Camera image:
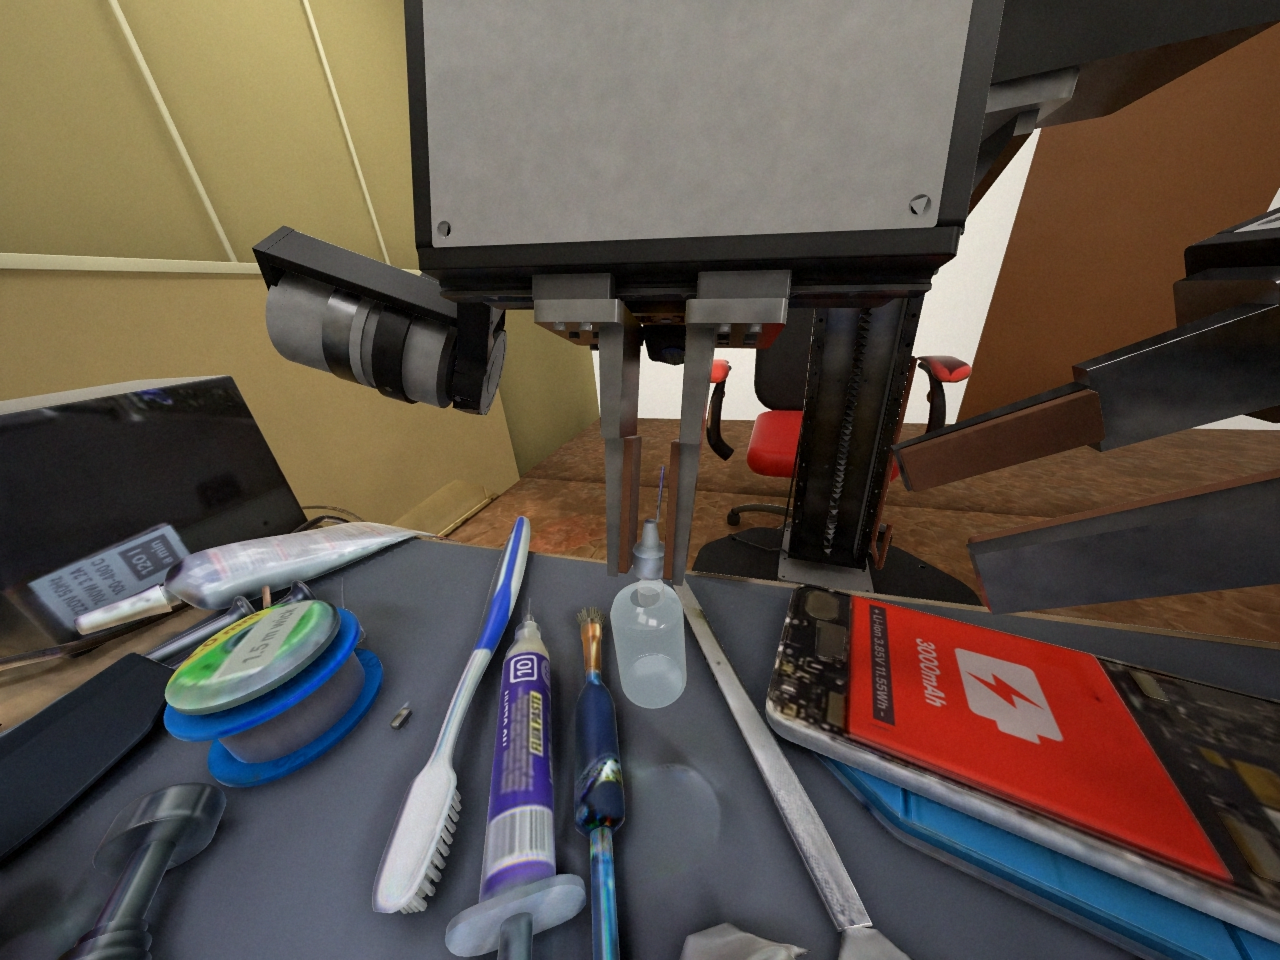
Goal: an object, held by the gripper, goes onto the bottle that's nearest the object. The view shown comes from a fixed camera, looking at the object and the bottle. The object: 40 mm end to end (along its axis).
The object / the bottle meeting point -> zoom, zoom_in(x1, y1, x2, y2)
zoom_in(580, 480, 710, 610)
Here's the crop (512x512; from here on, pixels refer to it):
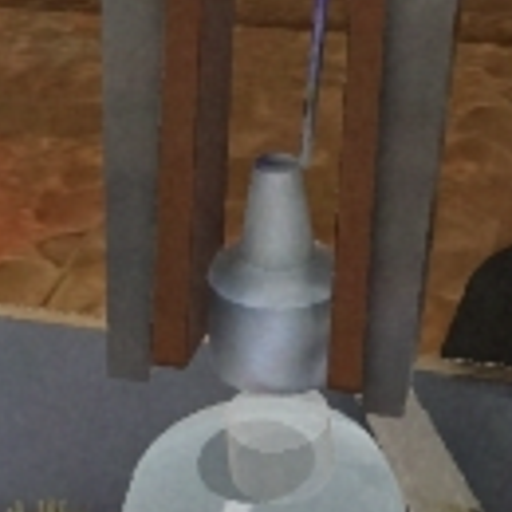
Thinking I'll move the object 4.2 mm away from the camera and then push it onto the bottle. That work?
No. That move goes the wrong way. Tilt the object's back end 3.7° left and 5.1° toward the camera, pivoting on its leading end. Move the object 4.2 mm toward the camera. Then slide it straight on.
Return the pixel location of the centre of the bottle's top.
[277, 414]
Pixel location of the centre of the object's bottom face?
[277, 354]
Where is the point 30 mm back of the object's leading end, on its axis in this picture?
[276, 56]
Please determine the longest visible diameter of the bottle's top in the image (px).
106 px
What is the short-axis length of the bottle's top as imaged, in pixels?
72 px
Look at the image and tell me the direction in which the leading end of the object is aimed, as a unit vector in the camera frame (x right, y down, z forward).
[0.01, 0.94, 0.35]
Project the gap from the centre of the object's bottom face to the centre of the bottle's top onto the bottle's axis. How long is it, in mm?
3.4 mm
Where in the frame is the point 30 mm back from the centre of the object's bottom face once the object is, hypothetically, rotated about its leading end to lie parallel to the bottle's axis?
[254, 71]
